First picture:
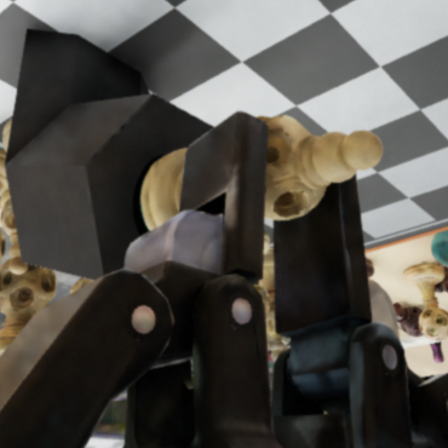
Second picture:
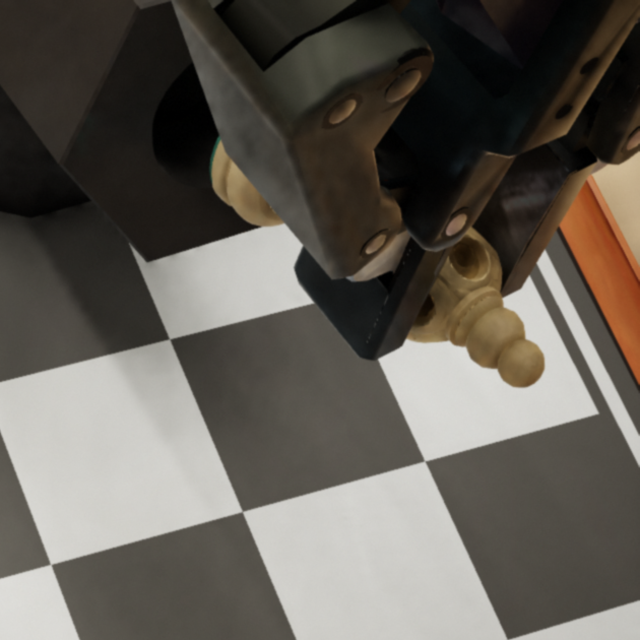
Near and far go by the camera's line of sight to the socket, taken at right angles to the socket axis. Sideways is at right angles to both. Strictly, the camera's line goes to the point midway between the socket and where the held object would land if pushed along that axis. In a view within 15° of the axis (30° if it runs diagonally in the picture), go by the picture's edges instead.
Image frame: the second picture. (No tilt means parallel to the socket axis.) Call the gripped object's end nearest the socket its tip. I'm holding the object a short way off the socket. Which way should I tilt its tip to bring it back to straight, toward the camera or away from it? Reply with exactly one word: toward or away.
away
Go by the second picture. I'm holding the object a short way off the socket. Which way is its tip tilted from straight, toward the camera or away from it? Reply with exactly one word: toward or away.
toward
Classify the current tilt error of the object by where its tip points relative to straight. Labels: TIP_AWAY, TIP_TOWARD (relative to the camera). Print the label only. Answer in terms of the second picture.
TIP_TOWARD
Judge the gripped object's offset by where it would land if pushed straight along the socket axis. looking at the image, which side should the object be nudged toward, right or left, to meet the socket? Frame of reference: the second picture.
left
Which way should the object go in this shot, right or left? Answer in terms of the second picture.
It should go left.
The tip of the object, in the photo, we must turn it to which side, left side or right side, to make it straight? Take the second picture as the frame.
right
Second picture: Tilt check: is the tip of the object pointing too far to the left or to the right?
left
